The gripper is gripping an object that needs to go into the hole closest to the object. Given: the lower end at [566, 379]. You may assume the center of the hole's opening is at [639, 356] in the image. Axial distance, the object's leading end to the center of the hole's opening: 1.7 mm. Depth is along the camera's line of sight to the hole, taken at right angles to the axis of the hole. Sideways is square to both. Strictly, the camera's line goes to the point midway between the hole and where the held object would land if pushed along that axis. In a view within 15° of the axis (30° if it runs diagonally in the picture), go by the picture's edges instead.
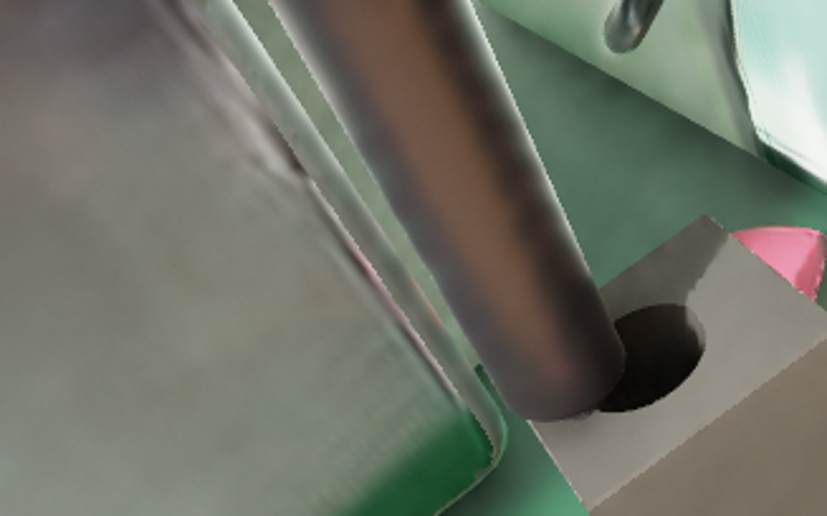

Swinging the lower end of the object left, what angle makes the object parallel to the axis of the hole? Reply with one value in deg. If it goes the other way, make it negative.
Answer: -7

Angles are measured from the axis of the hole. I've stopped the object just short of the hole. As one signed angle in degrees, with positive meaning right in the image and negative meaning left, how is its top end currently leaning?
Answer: 7°

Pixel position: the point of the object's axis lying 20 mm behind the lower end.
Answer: [507, 263]

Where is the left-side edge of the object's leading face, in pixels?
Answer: [507, 409]

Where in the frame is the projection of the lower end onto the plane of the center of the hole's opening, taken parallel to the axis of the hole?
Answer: [572, 386]

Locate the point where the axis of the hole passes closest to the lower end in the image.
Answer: [634, 348]

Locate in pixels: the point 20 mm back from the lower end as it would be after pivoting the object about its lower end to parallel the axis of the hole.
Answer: [490, 275]
